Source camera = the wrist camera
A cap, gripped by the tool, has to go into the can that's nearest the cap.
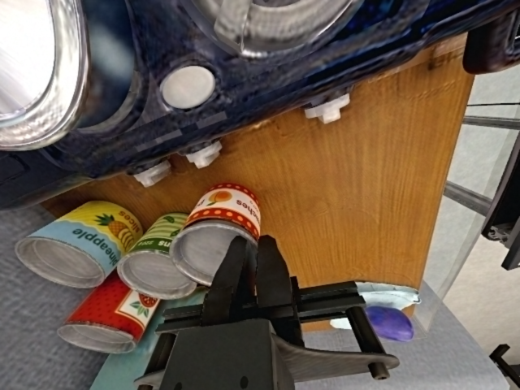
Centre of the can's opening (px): (218,248)
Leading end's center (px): (220,250)
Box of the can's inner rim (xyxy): [178, 217, 258, 273]
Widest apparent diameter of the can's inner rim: 80 px
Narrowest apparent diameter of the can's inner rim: 54 px
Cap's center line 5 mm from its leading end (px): (218,256)
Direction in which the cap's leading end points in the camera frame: [0.01, -0.49, 0.87]
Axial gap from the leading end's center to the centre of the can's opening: 4.8 mm
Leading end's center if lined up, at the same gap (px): (217,253)
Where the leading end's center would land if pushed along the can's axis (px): (221,246)

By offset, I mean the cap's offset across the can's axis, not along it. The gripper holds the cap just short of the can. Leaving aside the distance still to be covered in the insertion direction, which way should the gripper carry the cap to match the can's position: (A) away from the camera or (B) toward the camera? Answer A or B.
A

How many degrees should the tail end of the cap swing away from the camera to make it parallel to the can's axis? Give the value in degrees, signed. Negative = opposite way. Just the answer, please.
0

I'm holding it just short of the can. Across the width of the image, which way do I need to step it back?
To the left.

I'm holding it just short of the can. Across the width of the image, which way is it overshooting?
To the right.

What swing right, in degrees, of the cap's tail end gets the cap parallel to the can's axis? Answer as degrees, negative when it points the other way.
0
